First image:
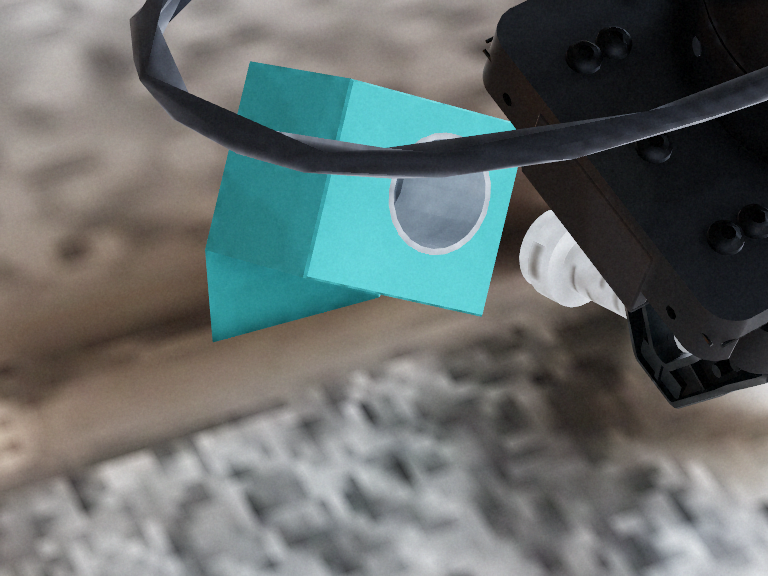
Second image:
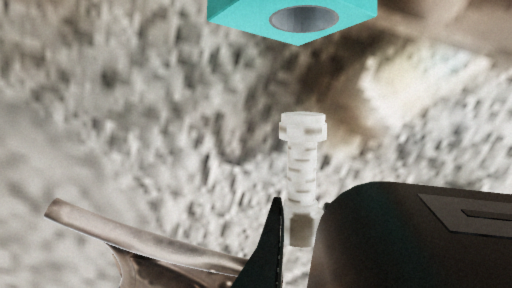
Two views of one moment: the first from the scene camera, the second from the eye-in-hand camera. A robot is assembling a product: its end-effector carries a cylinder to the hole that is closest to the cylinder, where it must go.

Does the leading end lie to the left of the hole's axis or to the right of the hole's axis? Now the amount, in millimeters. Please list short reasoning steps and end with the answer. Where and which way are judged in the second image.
Leading end at x=303, y=112, hole at x=303, y=20
Gap along the axis ≈ 33.3 mm
Pushed straight in, it lands at x=304, y=28
Its miss has a component of 1.5 px right
Scale that way ≈ 2.65 px/mm
Offset = 1.5 / 2.65 = 0.6 mm
Answer: 0.6 mm right
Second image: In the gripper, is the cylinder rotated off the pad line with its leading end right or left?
left
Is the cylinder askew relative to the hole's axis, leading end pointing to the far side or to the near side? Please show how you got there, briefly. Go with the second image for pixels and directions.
If it were straight, the cylinder would be seen about 83° from end-on
It's seen about 96° from end-on
Its rear end leans 96 - 83 = 13° to the far side, so its leading end points to the near side
Answer: near side
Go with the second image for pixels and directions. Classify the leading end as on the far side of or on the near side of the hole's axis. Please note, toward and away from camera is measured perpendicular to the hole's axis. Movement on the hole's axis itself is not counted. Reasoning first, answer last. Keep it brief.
The second image: leading end at x=303, y=112, hole at x=303, y=20
The first image: leading end at x=550, y=246, hole at x=440, y=194
Let g be the gap along the axis, d the offset away from the second image's camera, and s the offset to the right in the second image
s ≈ 0.6 mm
In the second image it looks 33.8 mm out along the axis: 0.93 g + 0.37 d = 33.8
In the first image it looks 5.5 mm across the axis (down is positive): 0.75 d - 0.66 s = 5.5
Solving: g = 33.2 mm, d = 7.9 mm
Answer: far side
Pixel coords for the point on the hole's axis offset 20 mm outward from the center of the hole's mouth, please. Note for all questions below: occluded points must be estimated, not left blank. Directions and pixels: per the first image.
x=495, y=206
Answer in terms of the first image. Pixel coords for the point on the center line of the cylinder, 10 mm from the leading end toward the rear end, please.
x=582, y=263
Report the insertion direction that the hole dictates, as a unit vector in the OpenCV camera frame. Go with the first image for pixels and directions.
[-0.55, -0.15, 0.82]
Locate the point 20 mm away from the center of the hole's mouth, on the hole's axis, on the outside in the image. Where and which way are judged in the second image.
x=302, y=74
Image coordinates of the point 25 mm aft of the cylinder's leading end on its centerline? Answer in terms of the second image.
x=301, y=174
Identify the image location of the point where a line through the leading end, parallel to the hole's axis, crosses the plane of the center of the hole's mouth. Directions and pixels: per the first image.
x=456, y=224
